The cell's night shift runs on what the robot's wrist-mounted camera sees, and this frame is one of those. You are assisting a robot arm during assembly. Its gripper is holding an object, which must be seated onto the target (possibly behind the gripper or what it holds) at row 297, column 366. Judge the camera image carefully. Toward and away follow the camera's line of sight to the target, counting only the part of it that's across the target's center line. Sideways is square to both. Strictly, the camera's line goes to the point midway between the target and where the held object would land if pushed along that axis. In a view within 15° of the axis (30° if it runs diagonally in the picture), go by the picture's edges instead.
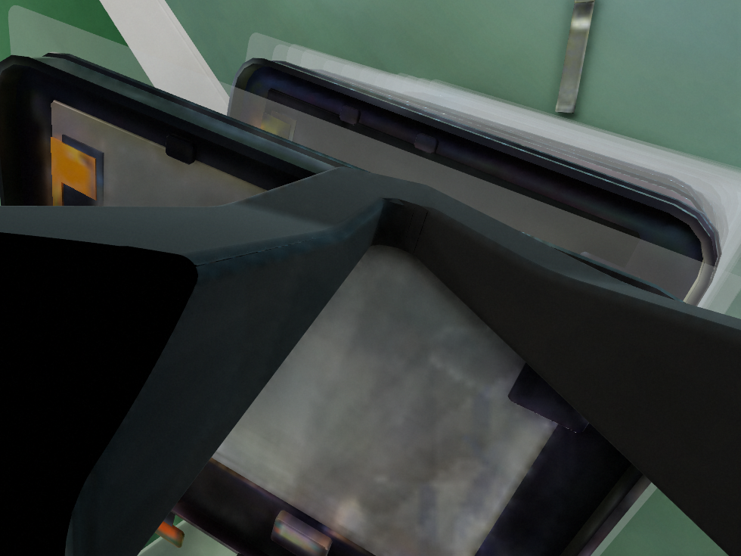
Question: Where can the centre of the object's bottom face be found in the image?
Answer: [269, 372]

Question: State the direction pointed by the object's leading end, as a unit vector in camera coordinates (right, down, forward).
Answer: [0.39, -0.37, 0.84]

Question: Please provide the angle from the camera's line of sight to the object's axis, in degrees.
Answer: 48°

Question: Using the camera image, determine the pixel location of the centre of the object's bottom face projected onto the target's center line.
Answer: [265, 340]

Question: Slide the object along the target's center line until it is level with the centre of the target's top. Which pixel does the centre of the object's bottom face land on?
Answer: [368, 322]

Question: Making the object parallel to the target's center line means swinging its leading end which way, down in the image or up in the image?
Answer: Down

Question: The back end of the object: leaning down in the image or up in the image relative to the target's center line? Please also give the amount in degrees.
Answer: Down, 14°

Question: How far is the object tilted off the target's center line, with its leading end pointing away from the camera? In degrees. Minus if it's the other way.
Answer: 5

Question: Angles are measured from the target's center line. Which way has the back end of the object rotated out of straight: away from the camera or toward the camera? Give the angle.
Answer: Toward the camera, 5°

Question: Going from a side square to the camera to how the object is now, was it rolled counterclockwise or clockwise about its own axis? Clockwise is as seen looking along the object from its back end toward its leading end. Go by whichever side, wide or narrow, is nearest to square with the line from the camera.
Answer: Counterclockwise

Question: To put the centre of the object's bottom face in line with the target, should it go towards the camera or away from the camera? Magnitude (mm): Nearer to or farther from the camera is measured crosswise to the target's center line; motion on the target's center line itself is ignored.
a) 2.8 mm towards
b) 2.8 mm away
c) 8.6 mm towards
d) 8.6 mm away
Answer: a

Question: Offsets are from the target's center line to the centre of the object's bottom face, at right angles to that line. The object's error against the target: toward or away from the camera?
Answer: Away

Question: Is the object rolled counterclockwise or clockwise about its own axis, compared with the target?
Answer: Clockwise

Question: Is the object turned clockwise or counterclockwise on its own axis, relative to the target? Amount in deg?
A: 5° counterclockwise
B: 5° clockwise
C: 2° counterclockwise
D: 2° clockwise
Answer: D

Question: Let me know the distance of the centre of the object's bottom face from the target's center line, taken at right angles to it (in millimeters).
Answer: 6.5 mm
